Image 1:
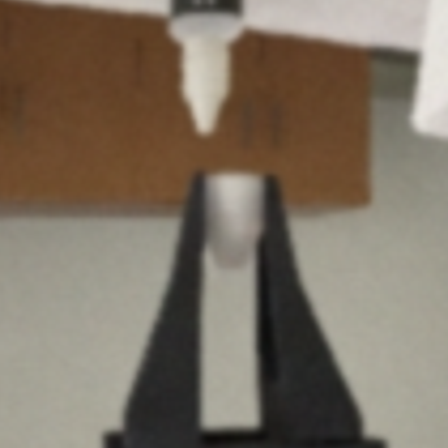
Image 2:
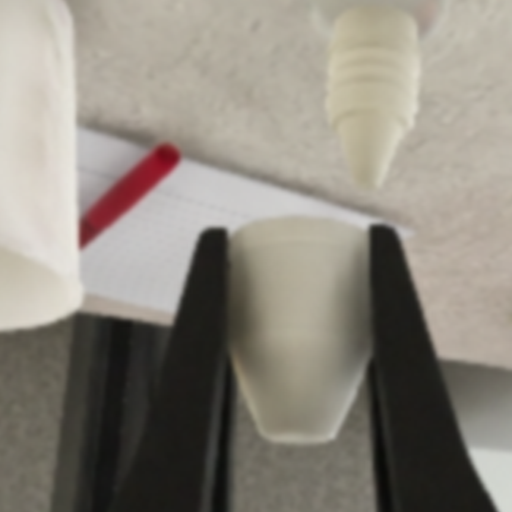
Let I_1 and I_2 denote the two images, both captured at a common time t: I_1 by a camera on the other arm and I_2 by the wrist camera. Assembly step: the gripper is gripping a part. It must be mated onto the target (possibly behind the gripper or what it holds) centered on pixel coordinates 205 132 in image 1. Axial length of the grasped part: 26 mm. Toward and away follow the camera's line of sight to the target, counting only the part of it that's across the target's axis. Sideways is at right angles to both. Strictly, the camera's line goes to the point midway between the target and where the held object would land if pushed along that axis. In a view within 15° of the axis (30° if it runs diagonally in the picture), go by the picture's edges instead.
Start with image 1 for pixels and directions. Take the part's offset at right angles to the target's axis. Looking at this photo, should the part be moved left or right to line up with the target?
It should be moved left.
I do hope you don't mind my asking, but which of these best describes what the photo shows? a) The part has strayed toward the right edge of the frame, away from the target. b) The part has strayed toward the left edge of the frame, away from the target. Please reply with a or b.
a
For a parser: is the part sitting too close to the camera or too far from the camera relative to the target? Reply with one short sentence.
It is too far from the camera.
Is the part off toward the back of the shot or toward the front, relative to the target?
Toward the back
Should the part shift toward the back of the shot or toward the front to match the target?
Toward the front
